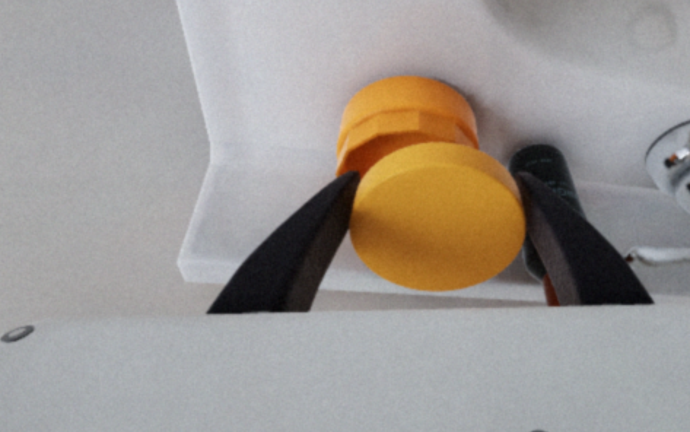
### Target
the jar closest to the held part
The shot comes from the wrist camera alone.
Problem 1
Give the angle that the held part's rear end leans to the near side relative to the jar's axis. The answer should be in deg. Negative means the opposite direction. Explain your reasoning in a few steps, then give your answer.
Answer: Leading end at (438, 209)
10 mm back along its center line: (438, 225)
If it were straight, that would be at (438, 228)
The difference has a component of 2.6 px to the near side
At about 1.33 px/mm, that's 2.6 / 1.33 = 2.0 mm
Its rear end leans asin(2.0 / 10) = 12° that way, so its leading end points to the far side
=> +12

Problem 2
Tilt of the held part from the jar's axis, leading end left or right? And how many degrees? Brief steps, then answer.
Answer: Leading end at (438, 209)
10 mm back along its center line: (438, 225)
If it were straight, that would be at (438, 228)
The difference has a component of 0.6 px left
At about 2.32 px/mm, that's 0.6 / 2.32 = 0.3 mm
Its rear end leans asin(0.3 / 10) = 2° that way, so its leading end points right
=> Right, 2°
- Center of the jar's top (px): (408, 181)
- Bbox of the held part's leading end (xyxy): [354, 141, 520, 265]
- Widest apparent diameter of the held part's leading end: 166 px
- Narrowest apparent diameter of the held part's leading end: 124 px
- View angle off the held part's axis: 42°

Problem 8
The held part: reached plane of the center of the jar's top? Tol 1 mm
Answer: No
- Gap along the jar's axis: 17.1 mm
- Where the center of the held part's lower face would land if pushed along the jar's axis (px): (437, 180)
